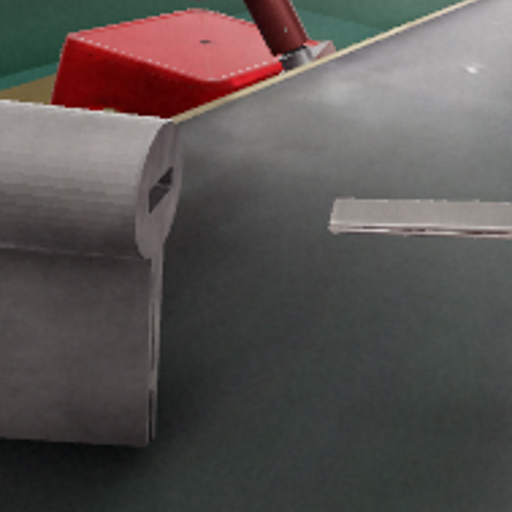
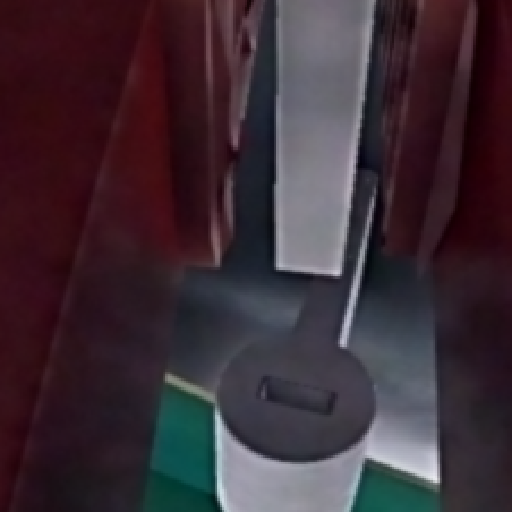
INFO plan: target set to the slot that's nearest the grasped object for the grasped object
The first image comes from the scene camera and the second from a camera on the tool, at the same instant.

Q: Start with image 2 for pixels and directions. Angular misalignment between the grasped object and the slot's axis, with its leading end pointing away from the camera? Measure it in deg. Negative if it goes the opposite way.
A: 4

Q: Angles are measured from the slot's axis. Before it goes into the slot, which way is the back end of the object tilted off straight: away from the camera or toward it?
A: The back end is tilted 4° toward the camera.
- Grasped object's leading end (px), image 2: (308,266)
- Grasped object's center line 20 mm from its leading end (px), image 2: (317,163)

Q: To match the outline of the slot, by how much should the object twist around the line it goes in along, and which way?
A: Clockwise, 8°.

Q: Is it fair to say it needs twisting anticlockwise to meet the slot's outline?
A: No

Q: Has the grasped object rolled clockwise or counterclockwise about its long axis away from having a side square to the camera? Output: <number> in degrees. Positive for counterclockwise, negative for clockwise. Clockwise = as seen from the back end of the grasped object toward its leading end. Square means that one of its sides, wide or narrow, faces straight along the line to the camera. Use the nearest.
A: -3
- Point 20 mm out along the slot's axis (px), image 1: (280,201)
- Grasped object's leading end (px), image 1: (332,215)
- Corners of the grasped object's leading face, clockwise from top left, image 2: (277,256), (342,263), (341,276), (275,268)

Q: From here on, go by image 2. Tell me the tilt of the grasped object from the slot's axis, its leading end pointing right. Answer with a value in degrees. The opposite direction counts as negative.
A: 1

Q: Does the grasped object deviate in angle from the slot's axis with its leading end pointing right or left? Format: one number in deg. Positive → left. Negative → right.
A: -1
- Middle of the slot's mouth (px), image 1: (161,189)
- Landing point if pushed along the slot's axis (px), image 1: (161,197)
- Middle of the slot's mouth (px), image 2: (296,395)

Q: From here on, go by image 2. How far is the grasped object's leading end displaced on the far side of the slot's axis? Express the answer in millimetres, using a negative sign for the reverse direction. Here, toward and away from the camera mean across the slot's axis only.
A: 2.0
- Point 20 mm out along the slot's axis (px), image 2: (305,319)
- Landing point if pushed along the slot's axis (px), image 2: (296,384)
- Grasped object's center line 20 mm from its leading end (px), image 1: (445,219)
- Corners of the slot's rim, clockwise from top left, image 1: (171,167), (170,187), (149,212), (150,190)

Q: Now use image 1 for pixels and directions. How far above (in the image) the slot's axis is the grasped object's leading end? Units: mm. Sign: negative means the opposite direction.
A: -1.4

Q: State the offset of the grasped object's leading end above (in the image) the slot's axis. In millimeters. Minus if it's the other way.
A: -1.4
